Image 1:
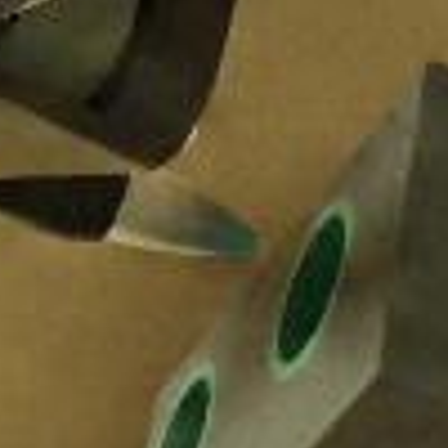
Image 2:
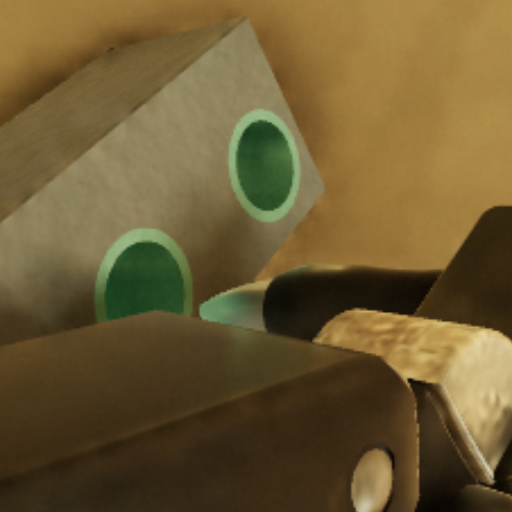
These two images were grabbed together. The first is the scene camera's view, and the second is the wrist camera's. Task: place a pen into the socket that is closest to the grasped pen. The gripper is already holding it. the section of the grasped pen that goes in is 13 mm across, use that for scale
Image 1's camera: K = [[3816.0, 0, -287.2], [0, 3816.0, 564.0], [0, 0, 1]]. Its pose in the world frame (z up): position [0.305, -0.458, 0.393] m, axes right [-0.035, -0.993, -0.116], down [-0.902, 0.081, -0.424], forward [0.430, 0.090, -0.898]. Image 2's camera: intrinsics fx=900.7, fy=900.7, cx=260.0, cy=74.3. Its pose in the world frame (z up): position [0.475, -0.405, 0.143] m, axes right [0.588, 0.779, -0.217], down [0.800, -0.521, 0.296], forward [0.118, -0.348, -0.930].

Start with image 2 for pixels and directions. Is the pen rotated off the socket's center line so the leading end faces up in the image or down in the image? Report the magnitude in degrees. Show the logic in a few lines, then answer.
Leading end at (203, 311)
30 mm back along its center line: (359, 310)
If it were straight, that would be at (359, 313)
The difference has a component of 3.1 px up in the image
At about 7.39 px/mm, that's 3.1 / 7.39 = 0.4 mm
Its rear end leans asin(0.4 / 30) = 1° that way, so its leading end points down in the image
Final answer: 1 degree down
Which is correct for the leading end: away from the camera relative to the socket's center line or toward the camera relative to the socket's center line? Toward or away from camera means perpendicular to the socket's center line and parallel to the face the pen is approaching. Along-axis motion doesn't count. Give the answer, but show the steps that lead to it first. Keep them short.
Image 2: leading end at (203, 311), socket at (146, 296)
Image 1: leading end at (256, 243), socket at (310, 289)
Let g be the gap along the axis, d the offset away from image 2's camera, and s the offset downward in image 2
s ≈ 2.3 mm
In image 2 it looks 9.1 mm out along the axis: 0.68 g + 0.73 d - 0.01 s = 9.1
In image 1 it looks 7.4 mm out along the axis: 0.97 g + 0.26 d - 0.02 s = 7.4
Solving: g = 5.8 mm, d = 7.1 mm
Final answer: away
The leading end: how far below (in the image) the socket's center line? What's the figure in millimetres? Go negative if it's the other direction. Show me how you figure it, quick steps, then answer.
Leading end at (203, 311), socket at (146, 296)
Gap along the axis ≈ 5.8 mm
Pushed straight in, it lands at (177, 311)
Its miss has a component of 14.8 px down in the image
Scale that way ≈ 6.37 px/mm
Offset = 14.8 / 6.37 = 2.3 mm
Final answer: 2.3
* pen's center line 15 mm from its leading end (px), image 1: (130, 201)
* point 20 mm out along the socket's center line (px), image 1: (141, 230)
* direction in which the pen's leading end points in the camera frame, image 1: [0.94, 0.30, 0.14]
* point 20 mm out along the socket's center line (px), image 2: (241, 295)
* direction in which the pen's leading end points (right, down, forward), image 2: [-0.77, 0.17, 0.62]
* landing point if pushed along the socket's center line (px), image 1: (304, 260)
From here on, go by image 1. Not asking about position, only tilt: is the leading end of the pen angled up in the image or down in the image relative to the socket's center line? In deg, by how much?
1 degree up
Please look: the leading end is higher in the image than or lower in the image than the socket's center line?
higher
